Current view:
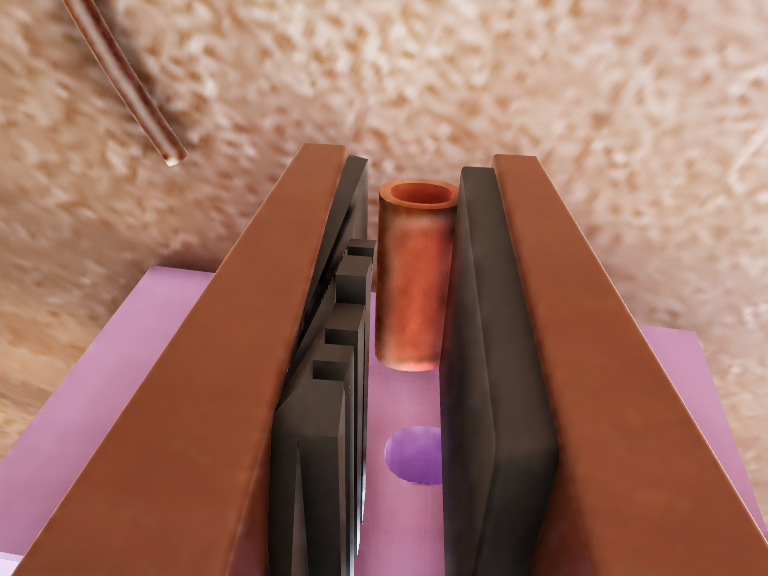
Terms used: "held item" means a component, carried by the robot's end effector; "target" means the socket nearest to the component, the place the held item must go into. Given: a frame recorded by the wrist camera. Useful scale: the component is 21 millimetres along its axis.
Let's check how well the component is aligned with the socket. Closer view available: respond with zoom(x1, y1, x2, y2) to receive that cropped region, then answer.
zoom(220, 106, 690, 576)
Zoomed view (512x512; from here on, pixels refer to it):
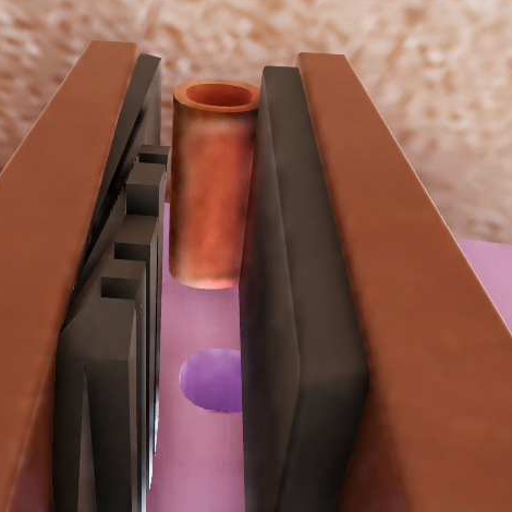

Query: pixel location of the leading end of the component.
(207,267)

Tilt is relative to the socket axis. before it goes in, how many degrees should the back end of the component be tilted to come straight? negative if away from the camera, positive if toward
+4.6°

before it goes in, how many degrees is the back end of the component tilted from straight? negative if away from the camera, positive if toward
-4.6°

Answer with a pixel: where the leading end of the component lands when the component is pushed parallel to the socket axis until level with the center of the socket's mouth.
(201,343)

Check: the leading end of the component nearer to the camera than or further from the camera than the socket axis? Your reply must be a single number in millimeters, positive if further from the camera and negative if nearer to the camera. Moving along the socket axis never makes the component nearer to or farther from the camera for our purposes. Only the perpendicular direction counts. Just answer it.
4.8

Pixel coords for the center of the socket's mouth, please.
(224,379)

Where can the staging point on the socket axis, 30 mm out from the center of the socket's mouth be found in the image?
(248,167)

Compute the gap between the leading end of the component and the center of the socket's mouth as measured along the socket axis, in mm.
12.7

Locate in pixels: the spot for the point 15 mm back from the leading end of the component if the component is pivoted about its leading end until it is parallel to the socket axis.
(216,154)
